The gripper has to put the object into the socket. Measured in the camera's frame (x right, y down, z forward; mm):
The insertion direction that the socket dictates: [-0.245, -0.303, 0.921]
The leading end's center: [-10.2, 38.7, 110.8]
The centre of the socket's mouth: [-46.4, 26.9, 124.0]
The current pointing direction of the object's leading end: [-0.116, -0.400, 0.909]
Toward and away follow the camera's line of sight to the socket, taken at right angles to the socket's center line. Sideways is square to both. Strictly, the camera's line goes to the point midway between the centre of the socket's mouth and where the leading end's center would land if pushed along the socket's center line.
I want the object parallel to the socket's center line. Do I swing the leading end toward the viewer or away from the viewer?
Away
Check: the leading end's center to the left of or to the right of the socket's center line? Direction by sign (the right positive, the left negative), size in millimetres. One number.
31.3
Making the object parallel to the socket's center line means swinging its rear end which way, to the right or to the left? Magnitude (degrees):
Right, 7 degrees
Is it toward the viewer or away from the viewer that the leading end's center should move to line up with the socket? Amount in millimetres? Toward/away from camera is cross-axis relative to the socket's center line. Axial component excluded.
Toward, 5.9 mm
